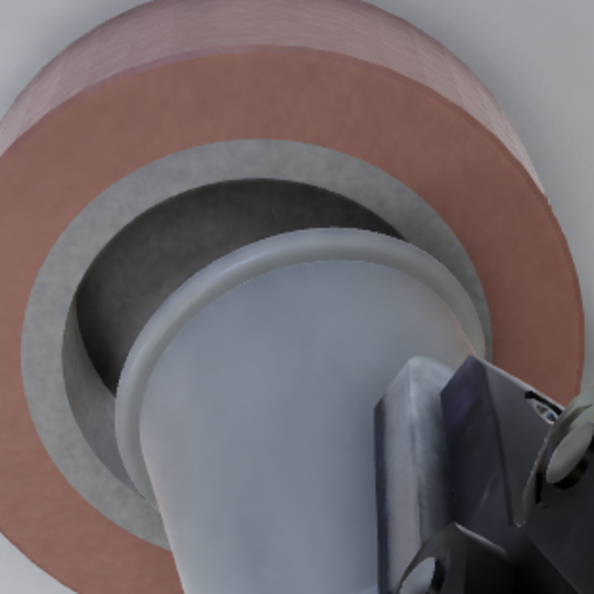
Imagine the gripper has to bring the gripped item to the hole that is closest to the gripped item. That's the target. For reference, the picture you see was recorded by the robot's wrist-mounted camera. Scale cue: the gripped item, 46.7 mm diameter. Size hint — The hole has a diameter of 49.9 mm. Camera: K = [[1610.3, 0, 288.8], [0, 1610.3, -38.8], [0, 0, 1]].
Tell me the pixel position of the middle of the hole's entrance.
(257, 359)
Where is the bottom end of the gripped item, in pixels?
(299, 380)
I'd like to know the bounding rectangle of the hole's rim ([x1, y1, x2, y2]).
[63, 179, 451, 529]
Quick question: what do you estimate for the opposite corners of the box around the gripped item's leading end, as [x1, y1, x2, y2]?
[113, 221, 475, 527]
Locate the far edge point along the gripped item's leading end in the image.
(297, 523)
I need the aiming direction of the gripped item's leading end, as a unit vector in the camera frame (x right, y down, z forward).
[-0.25, -0.40, 0.88]
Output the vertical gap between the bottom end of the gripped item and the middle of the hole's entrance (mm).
7.0
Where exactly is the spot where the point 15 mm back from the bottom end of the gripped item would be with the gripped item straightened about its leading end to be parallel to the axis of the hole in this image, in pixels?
(303, 447)
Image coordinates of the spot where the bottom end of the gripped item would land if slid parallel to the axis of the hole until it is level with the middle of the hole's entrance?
(297, 352)
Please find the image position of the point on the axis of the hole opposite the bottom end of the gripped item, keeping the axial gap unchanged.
(258, 388)
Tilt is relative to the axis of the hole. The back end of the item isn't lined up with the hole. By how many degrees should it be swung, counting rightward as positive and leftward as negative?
-13°
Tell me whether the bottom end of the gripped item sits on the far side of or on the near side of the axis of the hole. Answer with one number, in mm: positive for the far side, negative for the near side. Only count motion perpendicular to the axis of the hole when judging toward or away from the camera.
-0.7
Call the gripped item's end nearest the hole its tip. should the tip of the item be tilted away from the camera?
yes
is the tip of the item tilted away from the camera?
no
